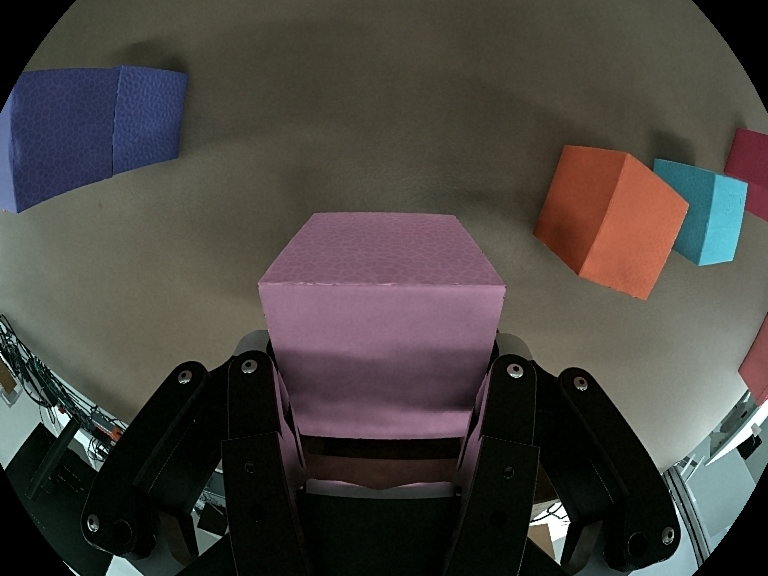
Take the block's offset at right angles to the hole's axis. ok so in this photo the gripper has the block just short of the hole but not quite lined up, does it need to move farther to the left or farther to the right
farther to the right
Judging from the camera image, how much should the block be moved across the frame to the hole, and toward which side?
4.6 mm toward the right
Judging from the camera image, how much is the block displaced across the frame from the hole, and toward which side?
4.6 mm toward the left
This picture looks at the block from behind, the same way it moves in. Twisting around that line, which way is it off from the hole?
Counterclockwise.
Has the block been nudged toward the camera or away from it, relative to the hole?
Away from it
